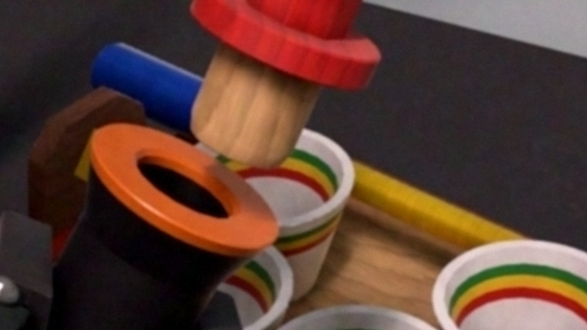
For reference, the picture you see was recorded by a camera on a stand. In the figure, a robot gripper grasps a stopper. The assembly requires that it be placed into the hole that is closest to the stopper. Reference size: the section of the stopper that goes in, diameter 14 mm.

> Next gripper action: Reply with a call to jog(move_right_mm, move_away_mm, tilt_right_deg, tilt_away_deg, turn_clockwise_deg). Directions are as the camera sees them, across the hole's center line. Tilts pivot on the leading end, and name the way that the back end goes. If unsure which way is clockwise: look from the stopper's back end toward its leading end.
jog(-3.1, 2.2, 6, -2, 0)
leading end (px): (235, 146)
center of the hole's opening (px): (187, 182)
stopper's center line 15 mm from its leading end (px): (282, 39)
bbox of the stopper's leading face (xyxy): [187, 122, 283, 172]
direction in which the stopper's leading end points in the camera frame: [-0.36, 0.82, 0.44]
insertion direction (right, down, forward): [-0.45, 0.76, 0.47]
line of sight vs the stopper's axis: 73°
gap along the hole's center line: 8 mm
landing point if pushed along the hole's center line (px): (205, 199)
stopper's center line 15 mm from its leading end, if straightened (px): (293, 46)
